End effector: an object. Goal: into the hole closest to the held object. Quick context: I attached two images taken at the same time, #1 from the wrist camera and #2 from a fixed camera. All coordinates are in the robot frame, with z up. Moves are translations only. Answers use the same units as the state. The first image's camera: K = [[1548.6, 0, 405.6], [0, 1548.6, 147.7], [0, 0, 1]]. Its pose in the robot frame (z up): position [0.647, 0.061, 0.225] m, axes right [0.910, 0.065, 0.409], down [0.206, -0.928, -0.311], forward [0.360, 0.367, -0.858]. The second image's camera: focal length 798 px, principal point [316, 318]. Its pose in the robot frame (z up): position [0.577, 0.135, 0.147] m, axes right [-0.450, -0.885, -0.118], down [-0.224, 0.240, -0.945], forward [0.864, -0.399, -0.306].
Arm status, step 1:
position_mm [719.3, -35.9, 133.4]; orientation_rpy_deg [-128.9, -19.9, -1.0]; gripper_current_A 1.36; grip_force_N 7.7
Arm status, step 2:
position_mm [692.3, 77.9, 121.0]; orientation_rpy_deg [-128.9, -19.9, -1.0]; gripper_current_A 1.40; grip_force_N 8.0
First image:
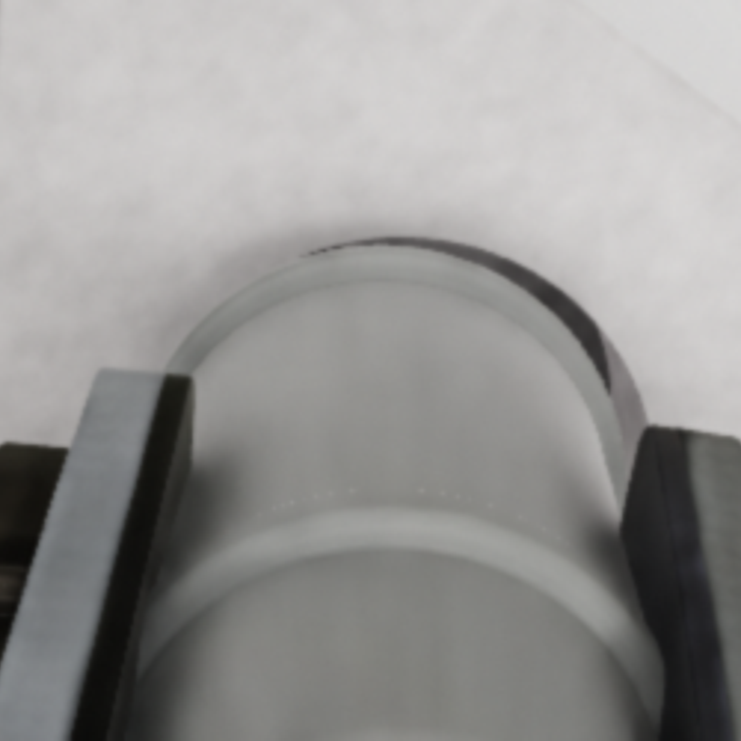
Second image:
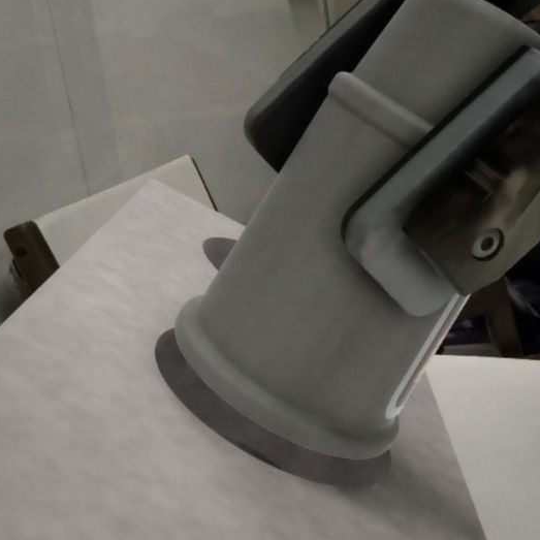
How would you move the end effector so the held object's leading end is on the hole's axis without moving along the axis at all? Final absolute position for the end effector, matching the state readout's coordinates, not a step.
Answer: [695.1, 75.4, 120.4]
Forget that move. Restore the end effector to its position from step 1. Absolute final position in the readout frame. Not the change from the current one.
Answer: [719.3, -35.9, 133.4]
